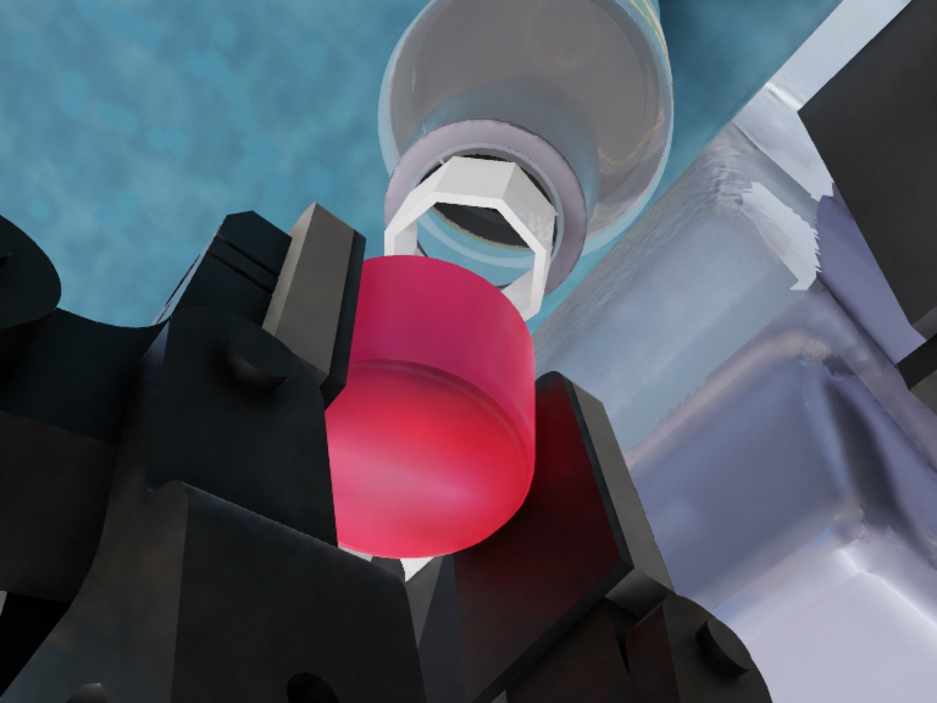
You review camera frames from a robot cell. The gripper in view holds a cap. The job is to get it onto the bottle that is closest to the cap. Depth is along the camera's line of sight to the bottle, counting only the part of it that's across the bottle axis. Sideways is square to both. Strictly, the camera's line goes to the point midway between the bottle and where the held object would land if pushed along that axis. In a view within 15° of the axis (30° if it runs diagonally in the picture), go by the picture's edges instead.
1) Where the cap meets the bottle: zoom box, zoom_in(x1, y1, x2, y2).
zoom_in(160, 130, 660, 630)
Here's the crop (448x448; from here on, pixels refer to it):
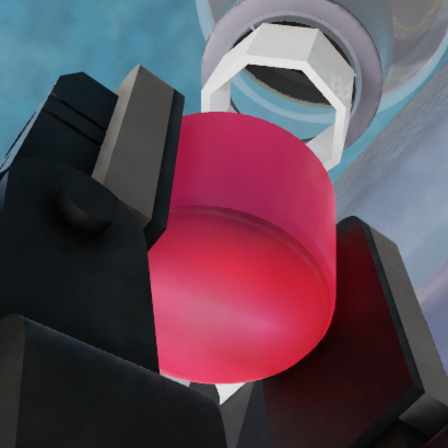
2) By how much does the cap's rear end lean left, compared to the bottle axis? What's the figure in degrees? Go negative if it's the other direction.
-8.5
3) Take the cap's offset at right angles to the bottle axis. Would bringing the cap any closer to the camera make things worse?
No
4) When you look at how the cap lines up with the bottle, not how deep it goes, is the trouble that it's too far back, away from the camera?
Yes
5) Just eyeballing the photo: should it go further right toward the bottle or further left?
It should go further right.
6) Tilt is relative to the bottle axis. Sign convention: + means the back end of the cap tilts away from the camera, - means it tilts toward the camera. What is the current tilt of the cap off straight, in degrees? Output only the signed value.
+4.8
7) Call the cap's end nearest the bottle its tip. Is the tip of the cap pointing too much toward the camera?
Yes
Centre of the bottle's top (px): (271, 126)
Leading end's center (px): (225, 206)
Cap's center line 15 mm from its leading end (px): (212, 282)
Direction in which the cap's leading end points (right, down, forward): [0.06, -0.60, 0.80]
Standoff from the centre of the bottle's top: 23.3 mm
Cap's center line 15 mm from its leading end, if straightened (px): (198, 268)
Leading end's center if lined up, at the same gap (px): (242, 197)
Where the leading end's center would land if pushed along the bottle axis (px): (256, 135)
